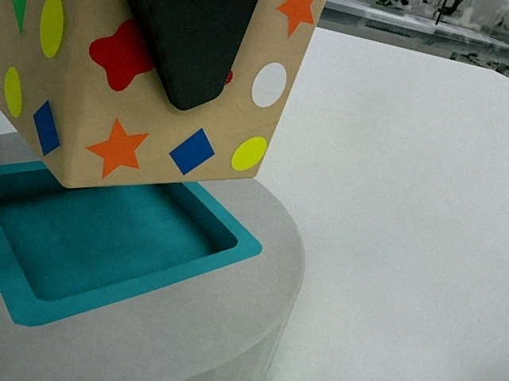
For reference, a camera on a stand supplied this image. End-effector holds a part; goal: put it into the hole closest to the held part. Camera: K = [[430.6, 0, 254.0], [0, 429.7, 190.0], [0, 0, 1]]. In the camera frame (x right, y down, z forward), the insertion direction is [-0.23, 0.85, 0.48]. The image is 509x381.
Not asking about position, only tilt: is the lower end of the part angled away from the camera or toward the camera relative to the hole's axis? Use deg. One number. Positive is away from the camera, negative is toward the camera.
-4.0

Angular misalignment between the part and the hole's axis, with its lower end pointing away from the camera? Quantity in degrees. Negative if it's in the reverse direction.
-4.0

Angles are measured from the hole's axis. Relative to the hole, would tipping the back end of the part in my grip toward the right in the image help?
No

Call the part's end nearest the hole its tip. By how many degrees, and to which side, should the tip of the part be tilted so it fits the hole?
7.5° to the right

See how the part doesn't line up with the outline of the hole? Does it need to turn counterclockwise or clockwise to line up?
clockwise

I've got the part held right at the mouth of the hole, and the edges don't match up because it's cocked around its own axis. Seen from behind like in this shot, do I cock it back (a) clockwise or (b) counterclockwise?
a

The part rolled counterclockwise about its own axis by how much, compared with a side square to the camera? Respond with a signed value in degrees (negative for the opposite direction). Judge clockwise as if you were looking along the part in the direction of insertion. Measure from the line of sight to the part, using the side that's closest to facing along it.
+32.8
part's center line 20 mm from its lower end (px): [139, 65]
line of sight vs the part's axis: 69.4 deg
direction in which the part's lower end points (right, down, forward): [-0.34, 0.86, 0.38]
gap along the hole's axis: 25.1 mm
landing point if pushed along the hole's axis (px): [115, 210]
